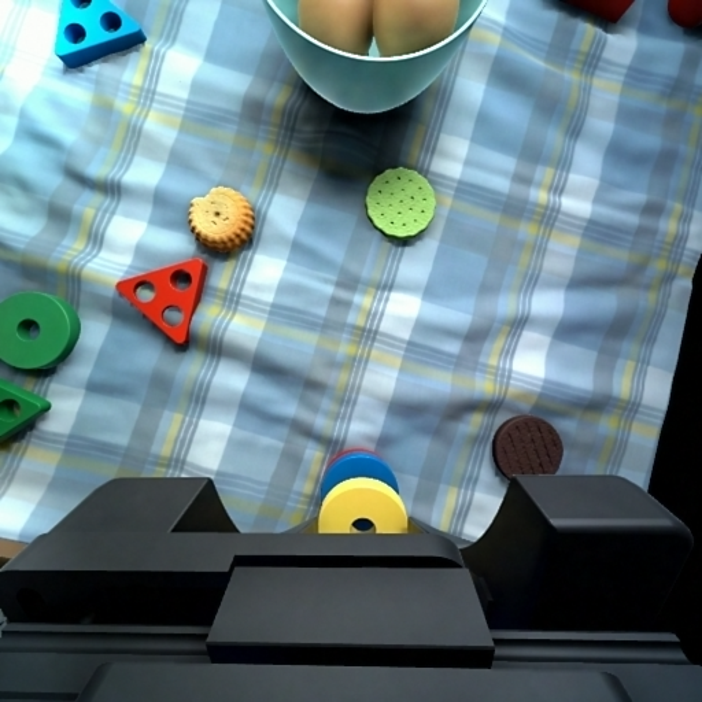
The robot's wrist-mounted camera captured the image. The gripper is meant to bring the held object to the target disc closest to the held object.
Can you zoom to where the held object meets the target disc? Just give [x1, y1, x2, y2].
[210, 400, 400, 590]
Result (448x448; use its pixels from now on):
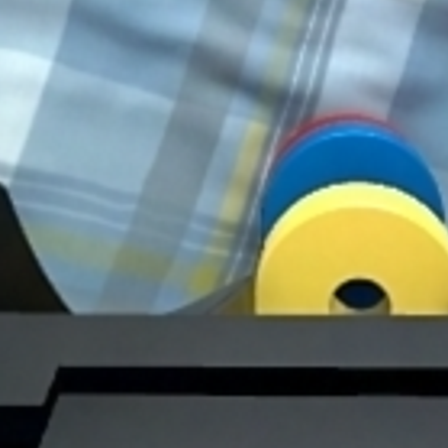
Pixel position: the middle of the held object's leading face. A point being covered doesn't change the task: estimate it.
(359, 281)
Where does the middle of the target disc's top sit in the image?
(353, 225)
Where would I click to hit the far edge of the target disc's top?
(368, 319)
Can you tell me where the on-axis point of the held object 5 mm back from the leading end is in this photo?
(359, 297)
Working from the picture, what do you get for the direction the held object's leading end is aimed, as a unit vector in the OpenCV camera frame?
[0.03, -0.08, 1.00]
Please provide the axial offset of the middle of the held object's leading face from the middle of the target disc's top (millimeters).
16 mm
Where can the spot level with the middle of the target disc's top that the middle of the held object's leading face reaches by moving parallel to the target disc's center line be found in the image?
(353, 244)
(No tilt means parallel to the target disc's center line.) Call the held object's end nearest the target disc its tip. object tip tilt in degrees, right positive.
6
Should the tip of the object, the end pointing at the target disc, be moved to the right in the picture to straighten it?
No
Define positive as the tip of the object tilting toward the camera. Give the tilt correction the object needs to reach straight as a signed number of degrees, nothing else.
-5
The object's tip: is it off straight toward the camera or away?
Toward, by 5°.
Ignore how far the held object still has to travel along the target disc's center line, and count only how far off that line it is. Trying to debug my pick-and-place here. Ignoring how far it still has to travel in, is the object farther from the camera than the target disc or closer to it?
Farther
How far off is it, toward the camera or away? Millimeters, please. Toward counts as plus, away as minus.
-4 mm
